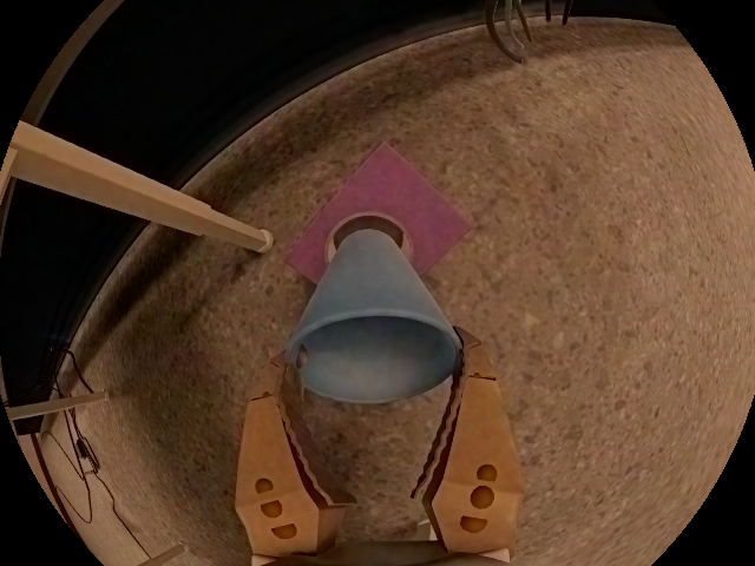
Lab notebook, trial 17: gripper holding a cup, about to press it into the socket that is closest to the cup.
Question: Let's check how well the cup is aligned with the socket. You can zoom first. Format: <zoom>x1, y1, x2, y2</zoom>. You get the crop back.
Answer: <zoom>290, 170, 540, 420</zoom>
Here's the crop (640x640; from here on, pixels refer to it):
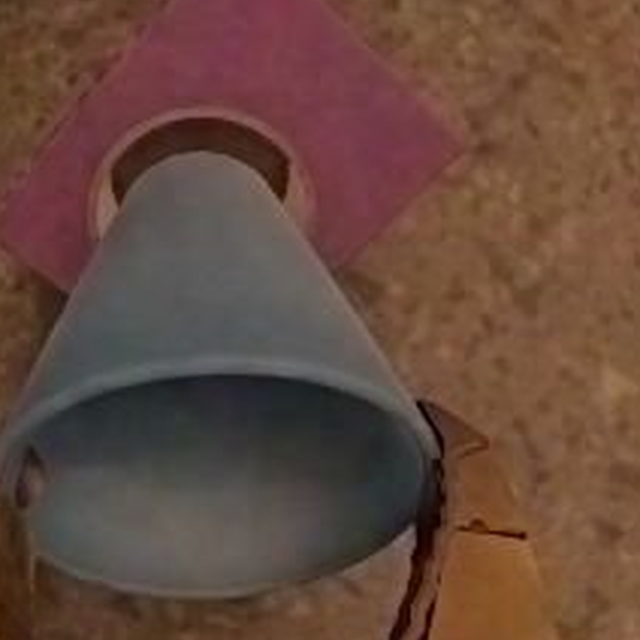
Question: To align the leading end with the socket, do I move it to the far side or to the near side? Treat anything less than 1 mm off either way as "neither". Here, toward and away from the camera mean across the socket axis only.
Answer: Far side
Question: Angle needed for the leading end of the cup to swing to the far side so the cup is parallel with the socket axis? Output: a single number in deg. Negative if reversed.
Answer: 13.3
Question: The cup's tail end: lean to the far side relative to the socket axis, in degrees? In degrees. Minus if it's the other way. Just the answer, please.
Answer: 13.3
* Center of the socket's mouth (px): (202, 219)
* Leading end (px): (199, 213)
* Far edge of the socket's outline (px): (206, 310)
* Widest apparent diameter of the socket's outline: 209 px
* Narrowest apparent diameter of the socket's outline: 192 px
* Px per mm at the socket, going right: 3.5
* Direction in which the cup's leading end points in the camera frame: [-0.05, -0.67, 0.74]
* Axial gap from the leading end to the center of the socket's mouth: 7 mm
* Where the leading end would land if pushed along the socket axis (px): (198, 204)
